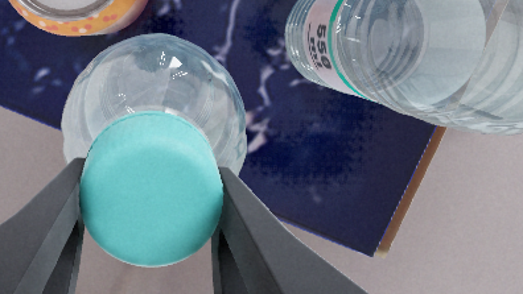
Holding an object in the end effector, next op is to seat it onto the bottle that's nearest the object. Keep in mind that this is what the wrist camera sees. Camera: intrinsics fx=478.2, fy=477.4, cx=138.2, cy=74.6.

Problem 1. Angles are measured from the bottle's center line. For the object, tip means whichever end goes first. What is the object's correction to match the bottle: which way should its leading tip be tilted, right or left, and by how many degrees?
Right, 2 degrees

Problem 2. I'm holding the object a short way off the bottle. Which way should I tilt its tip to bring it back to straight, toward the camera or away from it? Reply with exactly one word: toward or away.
away

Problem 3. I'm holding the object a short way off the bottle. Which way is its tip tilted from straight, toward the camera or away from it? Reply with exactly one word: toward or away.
toward

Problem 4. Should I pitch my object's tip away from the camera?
Yes.
